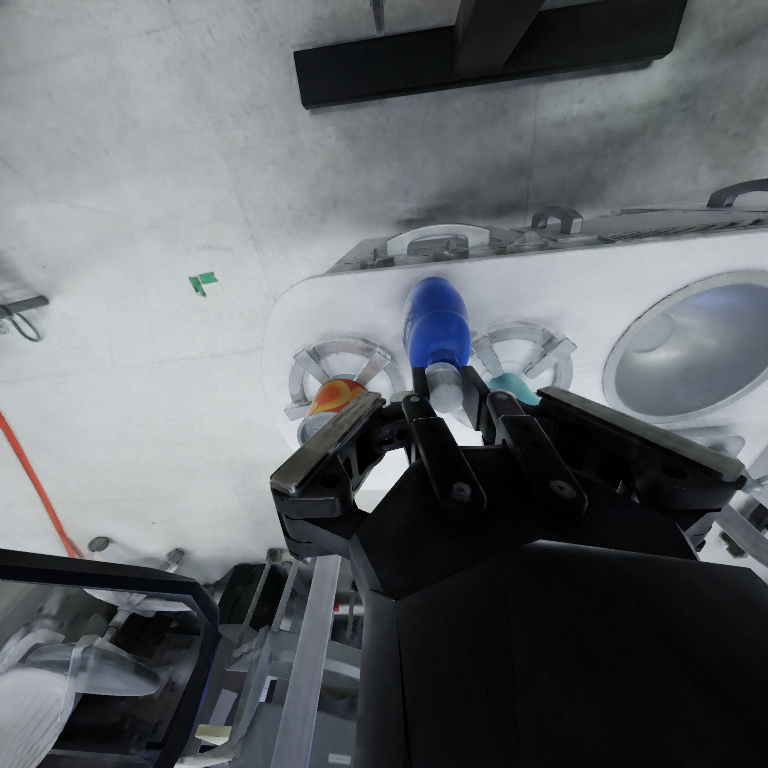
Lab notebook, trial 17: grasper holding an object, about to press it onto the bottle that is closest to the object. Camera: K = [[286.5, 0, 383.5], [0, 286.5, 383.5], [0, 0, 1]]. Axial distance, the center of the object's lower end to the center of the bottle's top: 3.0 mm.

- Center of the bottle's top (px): [444, 370]
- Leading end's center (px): [440, 380]
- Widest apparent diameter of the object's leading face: 41 px
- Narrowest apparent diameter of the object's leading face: 35 px
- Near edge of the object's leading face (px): [435, 362]
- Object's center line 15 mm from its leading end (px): [443, 391]
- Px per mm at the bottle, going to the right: 1.7
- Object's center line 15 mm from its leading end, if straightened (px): [442, 393]
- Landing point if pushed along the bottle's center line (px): [439, 377]
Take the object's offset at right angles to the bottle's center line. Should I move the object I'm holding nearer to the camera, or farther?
I should move it nearer.
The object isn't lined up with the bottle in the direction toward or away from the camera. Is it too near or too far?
Too far
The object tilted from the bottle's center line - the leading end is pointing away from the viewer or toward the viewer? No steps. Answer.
Away
